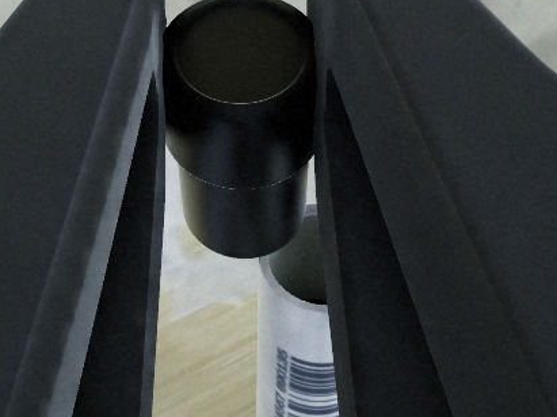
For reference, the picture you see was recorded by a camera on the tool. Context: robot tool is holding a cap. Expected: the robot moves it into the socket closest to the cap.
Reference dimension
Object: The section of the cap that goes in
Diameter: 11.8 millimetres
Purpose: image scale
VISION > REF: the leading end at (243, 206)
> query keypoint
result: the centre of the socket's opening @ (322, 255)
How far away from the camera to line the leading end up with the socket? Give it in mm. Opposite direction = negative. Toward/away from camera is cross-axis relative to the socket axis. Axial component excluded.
6.1

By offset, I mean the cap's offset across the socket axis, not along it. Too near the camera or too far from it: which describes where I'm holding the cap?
Too near the camera.

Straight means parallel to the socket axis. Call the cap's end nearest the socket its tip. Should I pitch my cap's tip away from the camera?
No.

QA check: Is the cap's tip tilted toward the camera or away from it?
The tip is tilted 4° away from the camera.

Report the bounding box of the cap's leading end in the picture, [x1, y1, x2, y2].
[182, 155, 305, 262]

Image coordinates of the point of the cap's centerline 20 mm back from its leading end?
(240, 80)

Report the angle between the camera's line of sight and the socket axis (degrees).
33°

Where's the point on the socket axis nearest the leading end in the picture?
(331, 161)

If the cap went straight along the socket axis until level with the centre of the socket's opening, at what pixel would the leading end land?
(244, 297)

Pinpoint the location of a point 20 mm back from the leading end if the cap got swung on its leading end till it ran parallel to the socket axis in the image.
(243, 65)

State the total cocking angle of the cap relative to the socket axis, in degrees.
4°
